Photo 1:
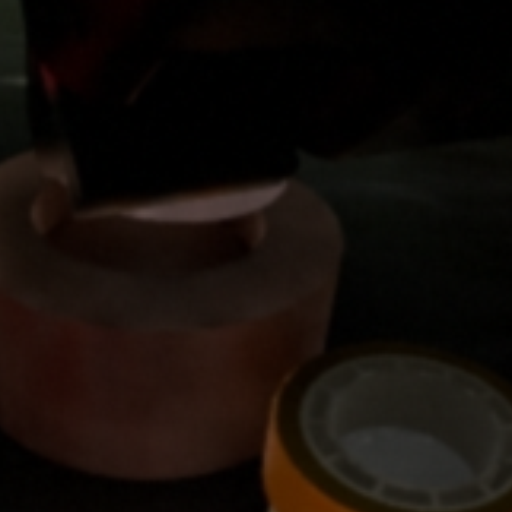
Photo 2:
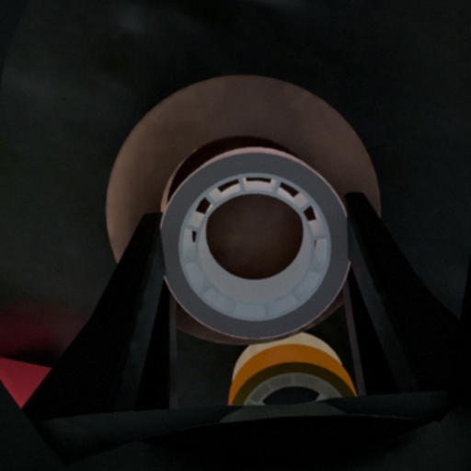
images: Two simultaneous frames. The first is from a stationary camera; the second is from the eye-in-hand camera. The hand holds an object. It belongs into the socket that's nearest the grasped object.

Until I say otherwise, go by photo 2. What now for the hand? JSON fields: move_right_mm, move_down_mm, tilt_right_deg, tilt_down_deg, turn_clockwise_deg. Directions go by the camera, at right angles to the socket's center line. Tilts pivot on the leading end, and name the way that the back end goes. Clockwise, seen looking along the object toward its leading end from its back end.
{"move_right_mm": -3.4, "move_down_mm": -1.8, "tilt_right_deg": 0, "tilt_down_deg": 1, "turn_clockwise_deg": 0}
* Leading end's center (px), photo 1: [171, 167]
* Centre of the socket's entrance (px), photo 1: [148, 212]
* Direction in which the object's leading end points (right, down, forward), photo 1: [-0.12, 0.92, 0.36]
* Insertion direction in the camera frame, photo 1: [-0.13, 0.92, 0.37]
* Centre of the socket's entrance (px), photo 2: [242, 218]
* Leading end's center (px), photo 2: [254, 233]
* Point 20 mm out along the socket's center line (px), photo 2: [240, 235]
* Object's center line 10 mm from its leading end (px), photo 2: [254, 241]
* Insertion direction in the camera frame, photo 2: [0.03, -0.23, 0.97]
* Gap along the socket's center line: 10 mm
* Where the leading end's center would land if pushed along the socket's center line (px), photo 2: [254, 225]
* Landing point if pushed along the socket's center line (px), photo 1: [167, 214]

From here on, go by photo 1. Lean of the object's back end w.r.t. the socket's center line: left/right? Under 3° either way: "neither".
neither
